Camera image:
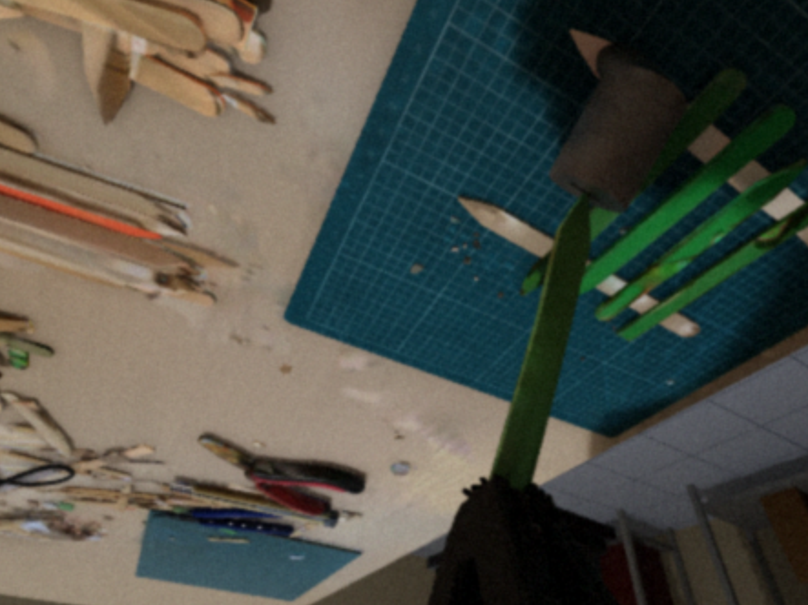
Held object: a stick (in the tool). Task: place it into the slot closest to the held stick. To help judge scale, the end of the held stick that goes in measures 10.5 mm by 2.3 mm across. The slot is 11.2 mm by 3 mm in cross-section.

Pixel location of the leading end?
[584, 194]
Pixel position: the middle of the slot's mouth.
[586, 192]
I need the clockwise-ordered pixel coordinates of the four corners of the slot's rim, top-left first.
[568, 182], [574, 183], [603, 202], [597, 201]
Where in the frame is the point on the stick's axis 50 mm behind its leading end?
[540, 360]
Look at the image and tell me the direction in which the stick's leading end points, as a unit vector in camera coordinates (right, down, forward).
[0.32, -0.89, 0.32]
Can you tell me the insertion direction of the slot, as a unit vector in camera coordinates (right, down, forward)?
[0.48, -0.87, -0.12]
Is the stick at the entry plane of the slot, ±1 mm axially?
Yes
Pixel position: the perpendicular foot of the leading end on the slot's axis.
[584, 195]
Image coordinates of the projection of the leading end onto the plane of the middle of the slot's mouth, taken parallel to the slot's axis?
[586, 192]
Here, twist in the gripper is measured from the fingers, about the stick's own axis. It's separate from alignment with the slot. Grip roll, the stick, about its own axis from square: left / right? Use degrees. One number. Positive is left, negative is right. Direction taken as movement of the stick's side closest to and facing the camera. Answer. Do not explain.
2
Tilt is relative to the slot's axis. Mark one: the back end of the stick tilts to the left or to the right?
right
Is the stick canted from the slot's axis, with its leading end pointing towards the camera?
No
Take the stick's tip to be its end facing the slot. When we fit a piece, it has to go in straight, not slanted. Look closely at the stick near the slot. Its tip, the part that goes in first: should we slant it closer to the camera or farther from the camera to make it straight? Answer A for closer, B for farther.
A
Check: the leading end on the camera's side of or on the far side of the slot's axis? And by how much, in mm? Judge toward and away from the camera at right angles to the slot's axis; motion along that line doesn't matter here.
Hard to tell from this view: somewhere between 5.0 mm to the camera's side and 5.0 mm to the far side. I'd look again from closer, or from another side.
